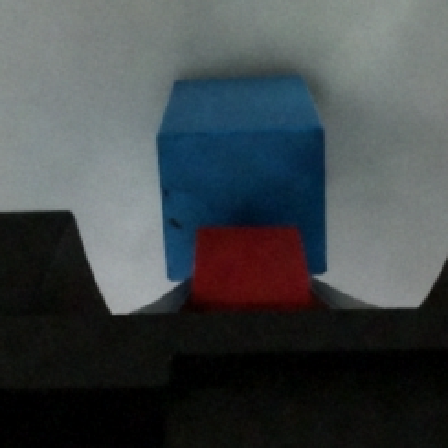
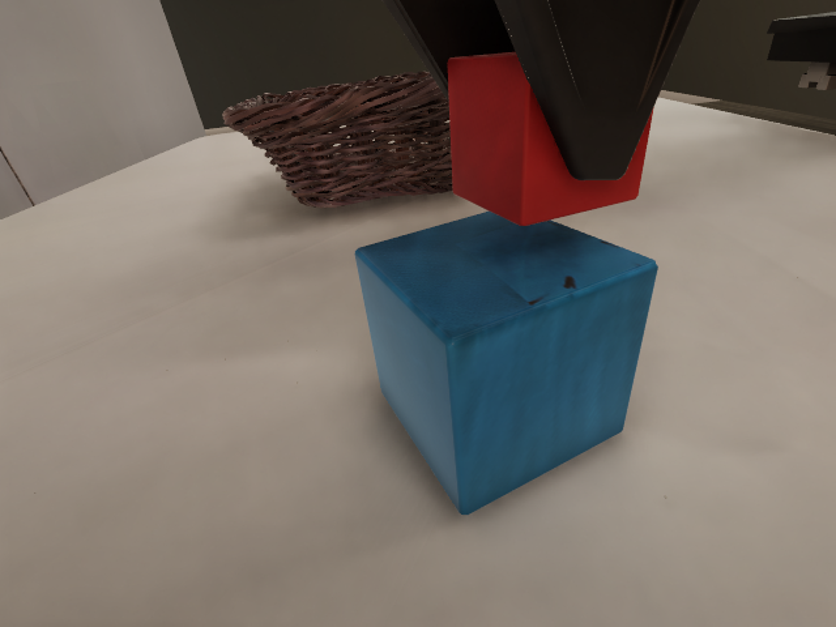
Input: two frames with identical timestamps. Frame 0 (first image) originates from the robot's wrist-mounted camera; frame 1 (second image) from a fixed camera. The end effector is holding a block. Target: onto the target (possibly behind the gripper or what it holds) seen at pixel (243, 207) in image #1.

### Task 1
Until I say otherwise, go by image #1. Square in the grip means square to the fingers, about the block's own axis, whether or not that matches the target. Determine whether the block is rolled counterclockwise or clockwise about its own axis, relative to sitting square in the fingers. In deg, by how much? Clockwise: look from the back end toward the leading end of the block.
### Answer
1 degree clockwise
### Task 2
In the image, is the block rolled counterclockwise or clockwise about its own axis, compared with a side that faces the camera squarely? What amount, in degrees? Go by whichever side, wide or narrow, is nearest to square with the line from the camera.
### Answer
2 degrees clockwise
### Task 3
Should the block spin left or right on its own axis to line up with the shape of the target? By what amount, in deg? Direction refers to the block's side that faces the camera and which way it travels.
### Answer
2 degrees left
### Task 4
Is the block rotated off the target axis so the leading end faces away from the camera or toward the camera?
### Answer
toward
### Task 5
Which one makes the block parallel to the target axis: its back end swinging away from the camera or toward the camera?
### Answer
toward
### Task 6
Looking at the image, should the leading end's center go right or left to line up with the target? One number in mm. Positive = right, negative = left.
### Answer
-0.5
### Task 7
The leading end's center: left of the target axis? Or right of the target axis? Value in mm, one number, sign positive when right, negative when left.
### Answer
+0.5
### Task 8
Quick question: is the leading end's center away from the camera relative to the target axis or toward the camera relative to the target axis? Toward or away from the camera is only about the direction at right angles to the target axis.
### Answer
away
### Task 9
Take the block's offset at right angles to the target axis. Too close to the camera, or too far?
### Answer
Too far.
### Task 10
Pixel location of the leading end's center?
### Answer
(247, 270)
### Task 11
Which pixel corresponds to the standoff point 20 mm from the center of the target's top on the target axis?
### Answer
(245, 250)
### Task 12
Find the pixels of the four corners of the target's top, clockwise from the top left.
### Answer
(154, 134), (325, 126), (328, 277), (166, 283)
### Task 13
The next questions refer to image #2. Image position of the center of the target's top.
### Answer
(489, 253)
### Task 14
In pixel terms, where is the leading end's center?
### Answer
(538, 196)
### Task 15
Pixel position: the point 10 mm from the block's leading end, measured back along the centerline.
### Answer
(542, 150)
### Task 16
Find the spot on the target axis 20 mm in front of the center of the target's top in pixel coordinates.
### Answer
(487, 163)
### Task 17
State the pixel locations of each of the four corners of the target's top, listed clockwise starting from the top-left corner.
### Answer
(351, 247), (511, 202), (663, 260), (448, 343)
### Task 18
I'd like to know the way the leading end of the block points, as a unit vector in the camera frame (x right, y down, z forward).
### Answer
[0.07, 0.85, 0.52]
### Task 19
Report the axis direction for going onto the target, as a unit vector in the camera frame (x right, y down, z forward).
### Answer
[0.11, 0.84, 0.53]
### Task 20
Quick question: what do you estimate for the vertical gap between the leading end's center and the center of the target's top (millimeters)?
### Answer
9.7
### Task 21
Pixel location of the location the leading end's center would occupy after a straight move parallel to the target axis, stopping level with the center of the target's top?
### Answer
(537, 236)
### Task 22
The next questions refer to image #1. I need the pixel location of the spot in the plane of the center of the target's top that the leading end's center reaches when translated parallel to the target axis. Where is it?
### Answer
(246, 249)
